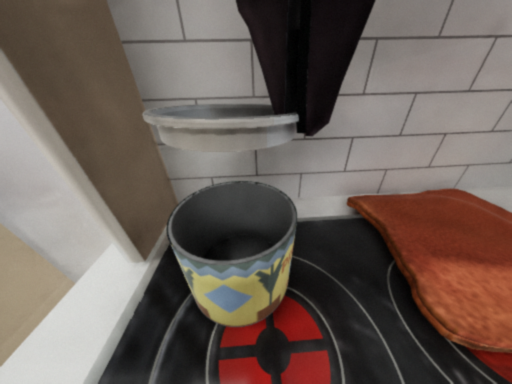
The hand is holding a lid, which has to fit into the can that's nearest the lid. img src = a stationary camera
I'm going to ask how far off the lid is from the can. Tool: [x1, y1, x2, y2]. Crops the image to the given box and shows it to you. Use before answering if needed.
[40, 80, 310, 350]
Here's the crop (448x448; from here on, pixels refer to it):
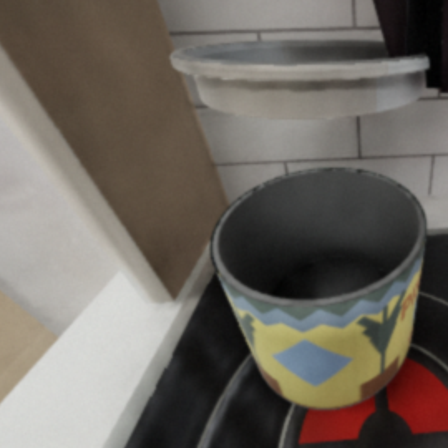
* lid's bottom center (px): [317, 87]
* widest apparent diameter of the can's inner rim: 202 px
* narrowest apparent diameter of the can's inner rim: 127 px
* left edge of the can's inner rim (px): [221, 226]
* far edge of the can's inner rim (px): [318, 170]
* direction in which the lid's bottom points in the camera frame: [0.00, 0.85, 0.53]
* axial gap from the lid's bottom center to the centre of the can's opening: 35.1 mm
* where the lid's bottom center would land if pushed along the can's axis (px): [327, 192]
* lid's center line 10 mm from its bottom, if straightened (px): [313, 46]
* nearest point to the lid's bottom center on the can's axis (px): [308, 97]

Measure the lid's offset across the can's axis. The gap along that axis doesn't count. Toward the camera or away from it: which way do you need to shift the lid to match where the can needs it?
Toward

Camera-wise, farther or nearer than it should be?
Farther
